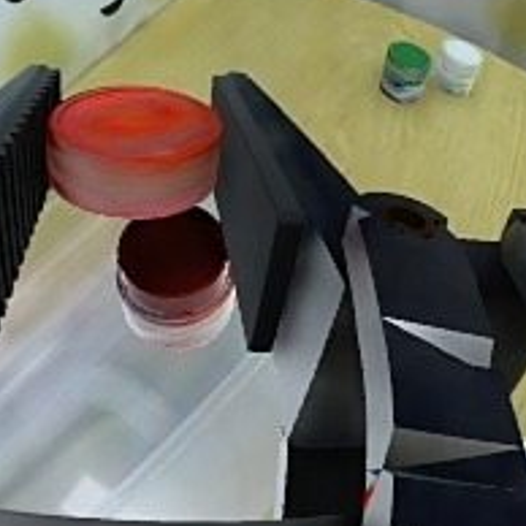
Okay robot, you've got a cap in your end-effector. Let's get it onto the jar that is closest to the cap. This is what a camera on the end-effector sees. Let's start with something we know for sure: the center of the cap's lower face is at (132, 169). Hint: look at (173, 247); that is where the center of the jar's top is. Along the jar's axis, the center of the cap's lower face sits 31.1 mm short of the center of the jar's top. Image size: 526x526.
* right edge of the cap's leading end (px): (215, 169)
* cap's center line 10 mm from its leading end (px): (133, 125)
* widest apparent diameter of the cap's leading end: 169 px
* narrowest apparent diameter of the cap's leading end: 89 px
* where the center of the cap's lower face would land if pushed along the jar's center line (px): (148, 250)
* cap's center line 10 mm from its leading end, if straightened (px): (125, 135)
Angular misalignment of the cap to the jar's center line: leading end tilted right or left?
left
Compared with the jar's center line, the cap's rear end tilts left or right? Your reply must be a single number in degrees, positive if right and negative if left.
+10
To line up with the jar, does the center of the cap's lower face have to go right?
yes
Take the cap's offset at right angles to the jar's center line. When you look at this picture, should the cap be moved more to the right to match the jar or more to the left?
right
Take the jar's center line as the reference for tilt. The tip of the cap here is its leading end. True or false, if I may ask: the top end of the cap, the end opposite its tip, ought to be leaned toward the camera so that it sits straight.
True
